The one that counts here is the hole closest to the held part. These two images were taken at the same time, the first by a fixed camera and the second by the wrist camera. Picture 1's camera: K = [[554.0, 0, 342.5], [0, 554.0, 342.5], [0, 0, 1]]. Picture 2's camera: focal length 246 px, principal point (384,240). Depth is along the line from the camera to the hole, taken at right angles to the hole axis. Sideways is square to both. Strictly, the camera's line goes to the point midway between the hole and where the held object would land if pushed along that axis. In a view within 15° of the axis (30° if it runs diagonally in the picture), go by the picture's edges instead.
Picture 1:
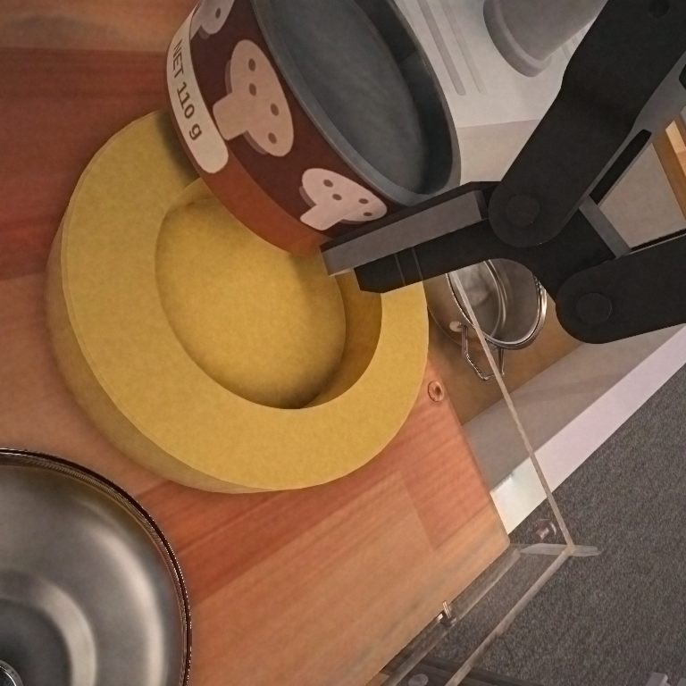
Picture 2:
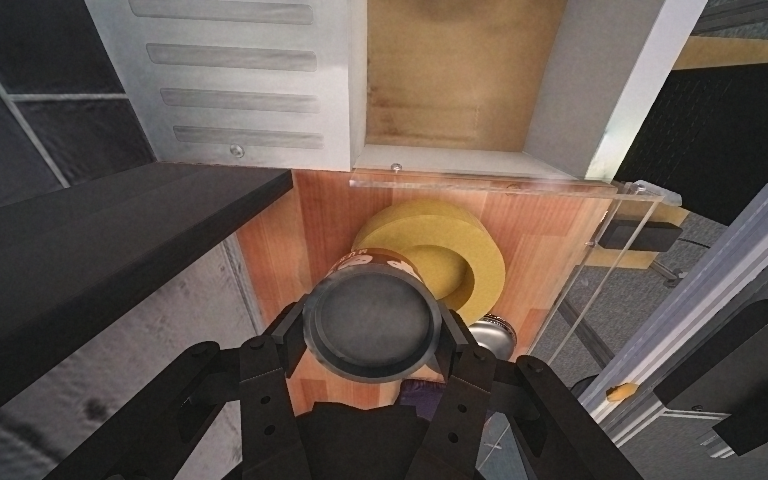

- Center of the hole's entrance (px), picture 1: (282,283)
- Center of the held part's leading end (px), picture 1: (276,140)
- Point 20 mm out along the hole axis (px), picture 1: (324,253)
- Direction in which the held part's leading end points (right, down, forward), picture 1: [-0.73, 0.30, 0.61]
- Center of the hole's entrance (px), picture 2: (423,287)
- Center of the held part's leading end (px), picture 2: (374,295)
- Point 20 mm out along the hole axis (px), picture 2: (426,310)
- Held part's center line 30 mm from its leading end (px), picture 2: (371,328)
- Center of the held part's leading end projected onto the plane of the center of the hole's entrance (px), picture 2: (376,279)
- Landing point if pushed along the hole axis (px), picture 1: (249,171)

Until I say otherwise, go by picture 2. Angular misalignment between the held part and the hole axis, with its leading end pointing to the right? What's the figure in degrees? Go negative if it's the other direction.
-2.0

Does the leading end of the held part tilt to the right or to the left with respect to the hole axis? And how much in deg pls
Left, 2.0°

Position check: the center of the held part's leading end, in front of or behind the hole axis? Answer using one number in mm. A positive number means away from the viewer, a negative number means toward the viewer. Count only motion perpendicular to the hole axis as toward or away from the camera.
-7.1

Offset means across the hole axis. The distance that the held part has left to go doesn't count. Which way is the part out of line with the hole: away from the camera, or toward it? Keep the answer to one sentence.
It is out of line toward the camera.

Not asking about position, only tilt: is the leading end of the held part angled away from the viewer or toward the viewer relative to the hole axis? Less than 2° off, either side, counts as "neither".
Away

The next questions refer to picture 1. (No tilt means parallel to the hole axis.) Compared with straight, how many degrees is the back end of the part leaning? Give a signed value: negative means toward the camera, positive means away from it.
+12.4°

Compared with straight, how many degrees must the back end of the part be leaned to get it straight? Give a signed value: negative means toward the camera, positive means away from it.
-12.4°
